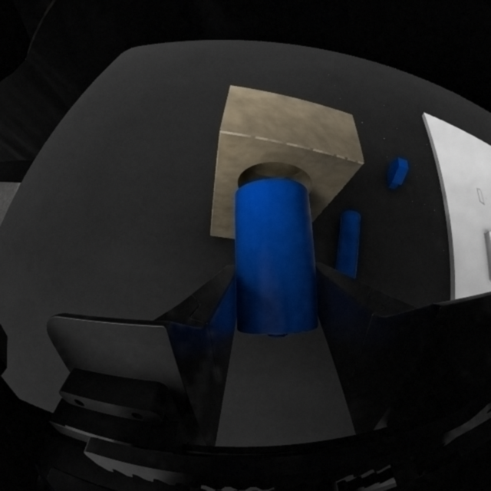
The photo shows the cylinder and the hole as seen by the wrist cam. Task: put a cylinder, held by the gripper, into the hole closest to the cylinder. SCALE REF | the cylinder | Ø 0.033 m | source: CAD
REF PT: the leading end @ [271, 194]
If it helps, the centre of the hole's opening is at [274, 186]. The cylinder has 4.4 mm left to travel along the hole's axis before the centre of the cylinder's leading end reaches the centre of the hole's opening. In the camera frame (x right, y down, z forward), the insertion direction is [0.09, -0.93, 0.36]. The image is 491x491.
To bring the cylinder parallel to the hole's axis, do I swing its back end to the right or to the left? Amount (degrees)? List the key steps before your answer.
Leading end at [271, 194]
50 mm back along its center line: [276, 309]
If it were straight, that would be at [264, 308]
The difference has a component of 12.8 px to the right
At about 2.54 px/mm, that's 12.8 / 2.54 = 5.0 mm
Its back end leans asin(5.0 / 50) = 6° that way, so its leading end points to the left
=> 6° left
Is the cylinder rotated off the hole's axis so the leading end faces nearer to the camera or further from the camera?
nearer
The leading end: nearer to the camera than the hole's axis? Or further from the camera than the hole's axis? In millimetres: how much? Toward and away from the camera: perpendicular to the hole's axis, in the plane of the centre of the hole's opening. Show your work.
Leading end at [271, 194], hole at [274, 186]
Gap along the axis ≈ 4.4 mm
Pushed straight in, it lands at [271, 186]
Its miss has a component of 0.5 px further from the camera
Scale that way ≈ 1.24 px/mm
Offset = 0.5 / 1.24 = 0.4 mm
=> 0.4 mm further
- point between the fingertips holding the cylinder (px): [271, 275]
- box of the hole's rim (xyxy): [237, 162, 312, 205]
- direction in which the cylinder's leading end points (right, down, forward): [-0.03, -0.98, 0.22]
